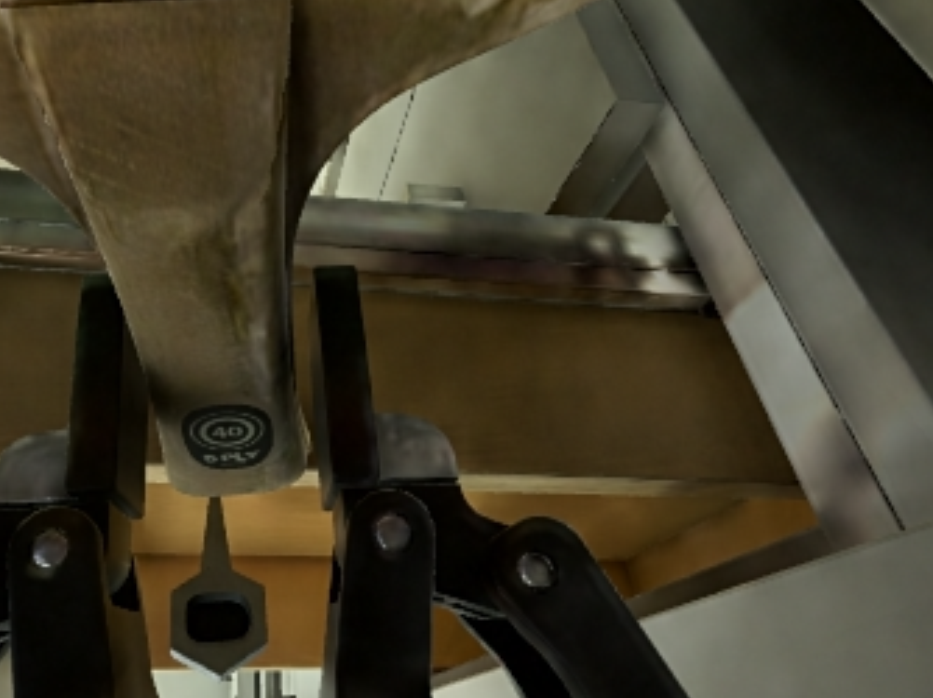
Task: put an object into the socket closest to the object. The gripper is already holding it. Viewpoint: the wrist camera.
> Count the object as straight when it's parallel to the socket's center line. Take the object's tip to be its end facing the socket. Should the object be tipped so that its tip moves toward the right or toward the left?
Its tip should move toward the left.
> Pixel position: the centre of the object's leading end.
[238, 449]
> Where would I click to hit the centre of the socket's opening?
[218, 616]
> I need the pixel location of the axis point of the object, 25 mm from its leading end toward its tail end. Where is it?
[230, 394]
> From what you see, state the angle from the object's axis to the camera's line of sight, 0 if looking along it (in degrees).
25.9 deg
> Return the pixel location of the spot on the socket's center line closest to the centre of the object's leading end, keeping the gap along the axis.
[228, 432]
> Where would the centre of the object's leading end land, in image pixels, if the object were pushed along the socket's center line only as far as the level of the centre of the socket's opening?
[223, 625]
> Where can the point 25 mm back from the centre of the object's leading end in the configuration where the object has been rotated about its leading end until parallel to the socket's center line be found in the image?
[243, 394]
